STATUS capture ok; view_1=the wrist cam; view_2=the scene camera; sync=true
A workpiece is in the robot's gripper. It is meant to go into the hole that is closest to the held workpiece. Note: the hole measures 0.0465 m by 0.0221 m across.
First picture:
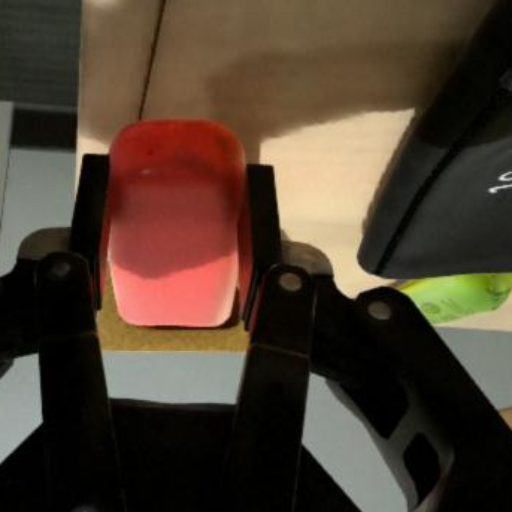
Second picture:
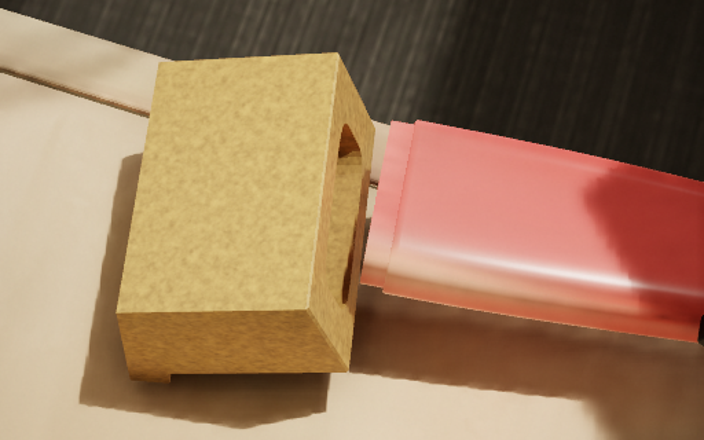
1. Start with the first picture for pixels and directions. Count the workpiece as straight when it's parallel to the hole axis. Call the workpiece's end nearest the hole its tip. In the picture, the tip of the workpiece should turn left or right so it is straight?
right
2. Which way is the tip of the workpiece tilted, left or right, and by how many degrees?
Left, 4 degrees
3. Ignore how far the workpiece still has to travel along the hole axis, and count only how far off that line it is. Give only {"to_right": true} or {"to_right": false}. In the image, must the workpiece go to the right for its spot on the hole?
{"to_right": true}
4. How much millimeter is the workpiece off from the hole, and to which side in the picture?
3.7 mm to the left
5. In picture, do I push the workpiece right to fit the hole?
Yes
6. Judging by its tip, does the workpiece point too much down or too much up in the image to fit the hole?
down
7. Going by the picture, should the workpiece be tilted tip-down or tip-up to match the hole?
tip-up
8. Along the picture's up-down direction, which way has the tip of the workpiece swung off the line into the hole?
Downward
